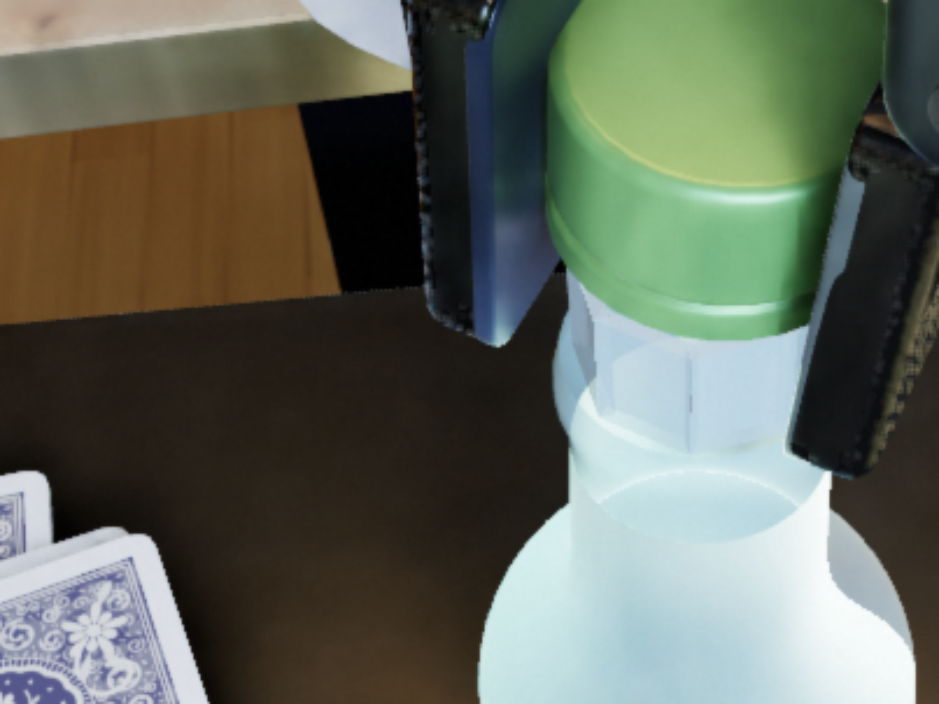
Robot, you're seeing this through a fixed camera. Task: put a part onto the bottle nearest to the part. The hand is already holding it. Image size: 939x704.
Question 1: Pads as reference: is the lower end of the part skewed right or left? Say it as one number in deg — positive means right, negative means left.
0

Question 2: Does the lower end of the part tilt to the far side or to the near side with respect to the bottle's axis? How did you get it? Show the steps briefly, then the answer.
Lower end at (716, 205)
10 mm back along its center line: (727, 116)
If it were straight, that would be at (718, 111)
The difference has a component of 4.8 px to the near side
At about 9.17 px/mm, that's 4.8 / 9.17 = 0.5 mm
Its rear end leans asin(0.5 / 10) = 3° that way, so its lower end points to the far side
So: far side

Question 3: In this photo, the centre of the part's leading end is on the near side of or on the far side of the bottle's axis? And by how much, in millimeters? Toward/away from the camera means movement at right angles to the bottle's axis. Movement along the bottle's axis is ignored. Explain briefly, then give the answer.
Lower end at (716, 205), bottle at (703, 251)
Gap along the axis ≈ 1.9 mm
Pushed straight on, it lands at (715, 222)
Its miss has a component of 28.8 px to the far side
Scale that way ≈ 9.08 px/mm
Offset = 28.8 / 9.08 = 3.2 mm
So: 3.2 mm to the far side

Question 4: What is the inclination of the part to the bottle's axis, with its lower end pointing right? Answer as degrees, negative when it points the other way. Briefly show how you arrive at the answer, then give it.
Lower end at (716, 205)
10 mm back along its center line: (727, 116)
If it were straight, that would be at (718, 111)
The difference has a component of 9.2 px right
At about 13.3 px/mm, that's 9.2 / 13.3 = 0.7 mm
Its rear end leans asin(0.7 / 10) = 4° that way, so its lower end points left
So: -4
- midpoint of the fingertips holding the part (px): (691, 316)
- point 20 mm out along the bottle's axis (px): (707, 55)
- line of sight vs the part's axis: 42°
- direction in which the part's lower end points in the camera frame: [-0.03, 0.53, 0.85]
